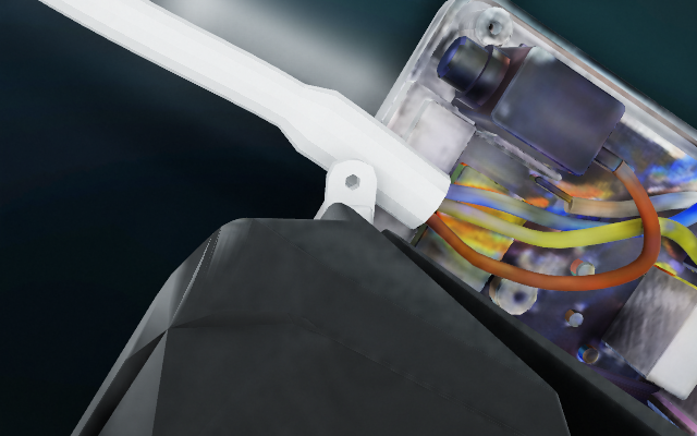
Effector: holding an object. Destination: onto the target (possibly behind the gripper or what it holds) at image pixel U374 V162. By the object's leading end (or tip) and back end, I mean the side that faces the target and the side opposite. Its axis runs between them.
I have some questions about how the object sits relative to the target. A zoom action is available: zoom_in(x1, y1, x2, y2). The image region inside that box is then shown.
zoom_in(170, 116, 490, 436)
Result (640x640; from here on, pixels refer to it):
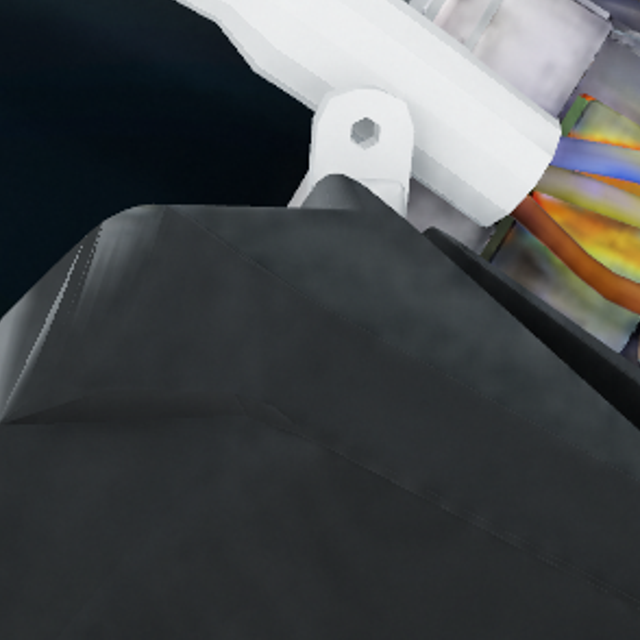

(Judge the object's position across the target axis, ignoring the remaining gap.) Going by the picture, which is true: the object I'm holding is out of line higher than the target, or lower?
lower

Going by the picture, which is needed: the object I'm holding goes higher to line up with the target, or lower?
higher

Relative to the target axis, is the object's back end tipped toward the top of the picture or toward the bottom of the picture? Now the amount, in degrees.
up, 1 degree
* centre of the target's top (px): (408, 94)
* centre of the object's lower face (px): (352, 210)
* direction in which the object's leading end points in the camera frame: [-0.15, -0.22, 0.97]

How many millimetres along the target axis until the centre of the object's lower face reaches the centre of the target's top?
Hard to tell when looking along the axis: about 0 to 12 mm. A look from the side would settle it.
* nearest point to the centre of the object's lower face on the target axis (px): (411, 97)
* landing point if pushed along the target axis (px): (350, 206)
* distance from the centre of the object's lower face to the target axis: 11 mm
